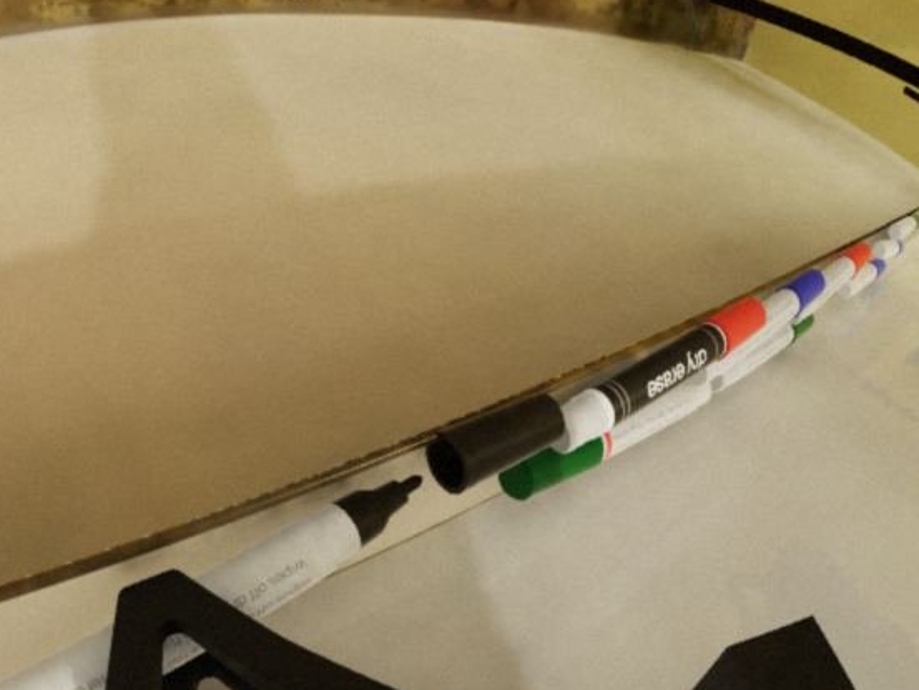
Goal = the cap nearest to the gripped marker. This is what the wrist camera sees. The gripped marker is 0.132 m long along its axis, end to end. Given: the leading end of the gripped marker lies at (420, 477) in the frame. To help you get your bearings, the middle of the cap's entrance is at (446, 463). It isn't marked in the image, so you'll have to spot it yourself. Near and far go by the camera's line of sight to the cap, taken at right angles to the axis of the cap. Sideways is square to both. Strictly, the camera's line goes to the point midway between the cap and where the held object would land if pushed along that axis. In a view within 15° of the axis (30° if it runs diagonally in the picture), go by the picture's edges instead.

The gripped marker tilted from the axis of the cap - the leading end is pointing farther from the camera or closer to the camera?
Farther
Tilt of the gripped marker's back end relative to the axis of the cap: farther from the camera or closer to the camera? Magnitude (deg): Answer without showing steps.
Closer, 2°
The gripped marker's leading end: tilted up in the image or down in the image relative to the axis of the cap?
Up
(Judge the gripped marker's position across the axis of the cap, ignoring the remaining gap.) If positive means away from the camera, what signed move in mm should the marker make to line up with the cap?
-6.8 mm
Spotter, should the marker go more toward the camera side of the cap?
Yes
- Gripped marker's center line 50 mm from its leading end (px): (266, 574)
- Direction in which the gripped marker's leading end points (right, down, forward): [0.78, -0.37, 0.50]
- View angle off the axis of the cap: 57°
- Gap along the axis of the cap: 4.9 mm
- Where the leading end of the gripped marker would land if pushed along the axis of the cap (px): (435, 471)
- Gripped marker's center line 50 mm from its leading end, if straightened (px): (251, 548)
